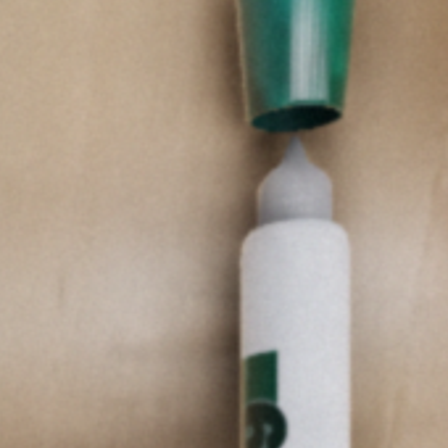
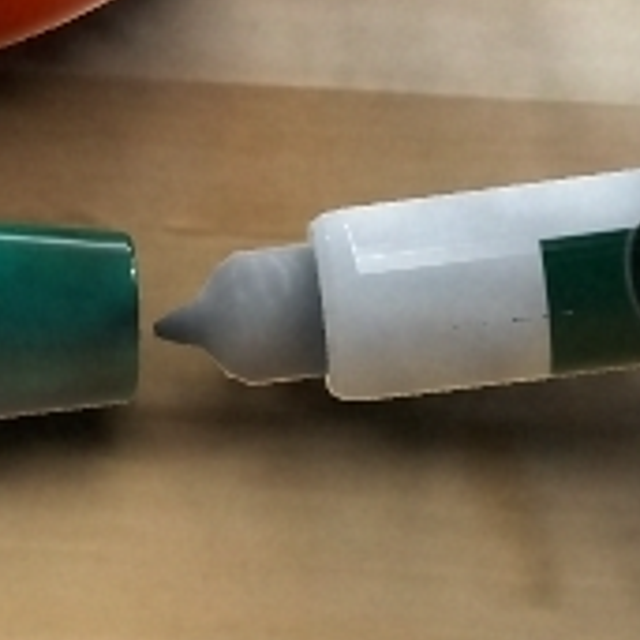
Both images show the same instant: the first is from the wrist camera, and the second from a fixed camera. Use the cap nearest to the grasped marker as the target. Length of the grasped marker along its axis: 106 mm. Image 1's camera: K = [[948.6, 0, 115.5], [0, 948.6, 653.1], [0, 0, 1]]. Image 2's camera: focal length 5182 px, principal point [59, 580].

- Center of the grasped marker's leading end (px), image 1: [294, 137]
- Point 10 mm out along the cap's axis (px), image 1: [294, 187]
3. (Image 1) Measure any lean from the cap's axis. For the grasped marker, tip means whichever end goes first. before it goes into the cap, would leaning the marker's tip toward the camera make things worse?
no
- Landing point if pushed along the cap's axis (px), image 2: [129, 331]
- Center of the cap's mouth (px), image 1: [295, 119]
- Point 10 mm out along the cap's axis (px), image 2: [241, 313]
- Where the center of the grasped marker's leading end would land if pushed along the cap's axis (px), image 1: [294, 122]
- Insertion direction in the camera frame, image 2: [-0.99, 0.03, -0.09]
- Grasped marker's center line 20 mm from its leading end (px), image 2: [374, 302]
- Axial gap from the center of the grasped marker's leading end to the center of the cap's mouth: 0.0023 m
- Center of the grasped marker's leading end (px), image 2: [154, 330]
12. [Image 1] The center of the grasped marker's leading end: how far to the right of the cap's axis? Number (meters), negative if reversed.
-0.0001
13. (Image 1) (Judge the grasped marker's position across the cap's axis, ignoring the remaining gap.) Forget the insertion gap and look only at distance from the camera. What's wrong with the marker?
Too far from the camera.
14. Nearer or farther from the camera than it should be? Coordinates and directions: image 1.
farther
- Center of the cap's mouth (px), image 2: [130, 316]
